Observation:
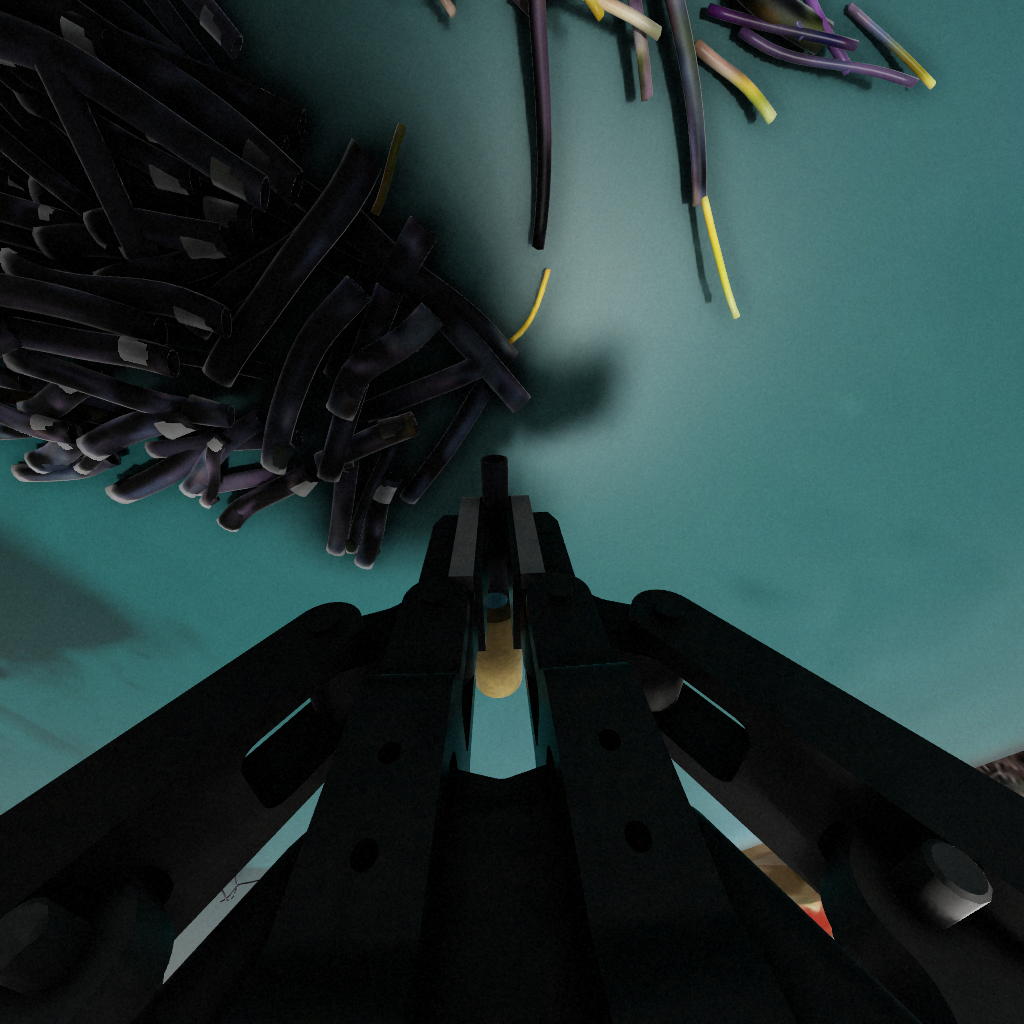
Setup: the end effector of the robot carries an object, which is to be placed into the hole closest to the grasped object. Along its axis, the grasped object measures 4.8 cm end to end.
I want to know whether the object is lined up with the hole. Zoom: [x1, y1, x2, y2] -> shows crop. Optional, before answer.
[420, 480, 570, 630]
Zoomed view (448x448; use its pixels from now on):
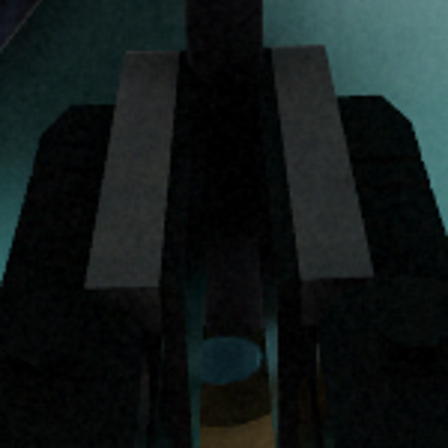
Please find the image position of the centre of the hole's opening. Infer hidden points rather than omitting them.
(221, 359)
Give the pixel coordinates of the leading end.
(234, 321)
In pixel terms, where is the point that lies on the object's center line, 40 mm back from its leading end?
(223, 17)
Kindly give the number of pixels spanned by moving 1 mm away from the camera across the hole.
7.0
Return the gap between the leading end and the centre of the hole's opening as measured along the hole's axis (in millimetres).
3.6 mm
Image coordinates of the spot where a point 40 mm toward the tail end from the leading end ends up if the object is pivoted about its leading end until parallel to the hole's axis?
(220, 3)
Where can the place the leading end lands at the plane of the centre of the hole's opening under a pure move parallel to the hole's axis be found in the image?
(235, 343)
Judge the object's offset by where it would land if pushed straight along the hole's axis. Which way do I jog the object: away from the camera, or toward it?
toward
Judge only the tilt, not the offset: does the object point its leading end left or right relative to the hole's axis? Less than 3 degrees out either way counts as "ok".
ok
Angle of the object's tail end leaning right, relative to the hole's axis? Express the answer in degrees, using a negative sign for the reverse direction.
0
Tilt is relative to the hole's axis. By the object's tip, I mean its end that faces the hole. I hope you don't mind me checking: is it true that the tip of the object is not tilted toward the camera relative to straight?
Yes
